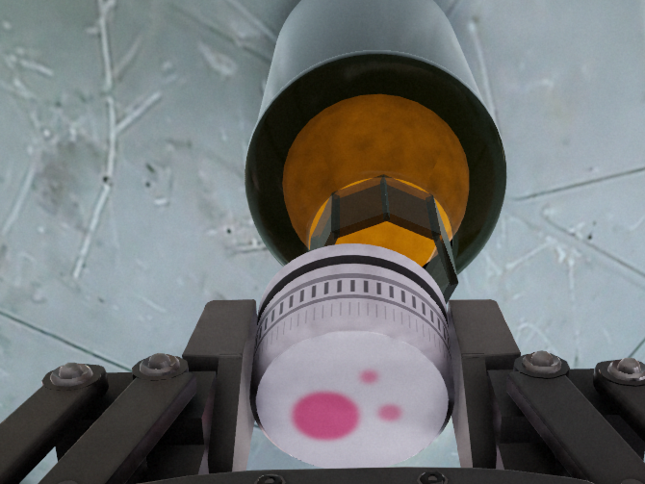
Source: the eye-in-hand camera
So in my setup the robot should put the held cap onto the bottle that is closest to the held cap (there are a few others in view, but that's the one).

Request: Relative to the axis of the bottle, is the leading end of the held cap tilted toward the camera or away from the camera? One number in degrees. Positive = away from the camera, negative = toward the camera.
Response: -7

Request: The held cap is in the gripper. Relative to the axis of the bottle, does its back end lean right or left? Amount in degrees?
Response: left, 1°

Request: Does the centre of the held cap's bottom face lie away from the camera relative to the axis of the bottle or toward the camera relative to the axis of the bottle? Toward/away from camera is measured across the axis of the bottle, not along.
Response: away
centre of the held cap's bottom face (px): (352, 322)
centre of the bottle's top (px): (383, 280)
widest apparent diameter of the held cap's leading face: 190 px
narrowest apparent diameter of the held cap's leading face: 149 px
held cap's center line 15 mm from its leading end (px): (352, 388)
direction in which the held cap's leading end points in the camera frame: [-0.01, -0.63, 0.77]
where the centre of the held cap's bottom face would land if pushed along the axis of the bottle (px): (352, 299)
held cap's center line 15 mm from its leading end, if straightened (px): (354, 379)
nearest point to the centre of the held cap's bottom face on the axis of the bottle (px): (385, 302)
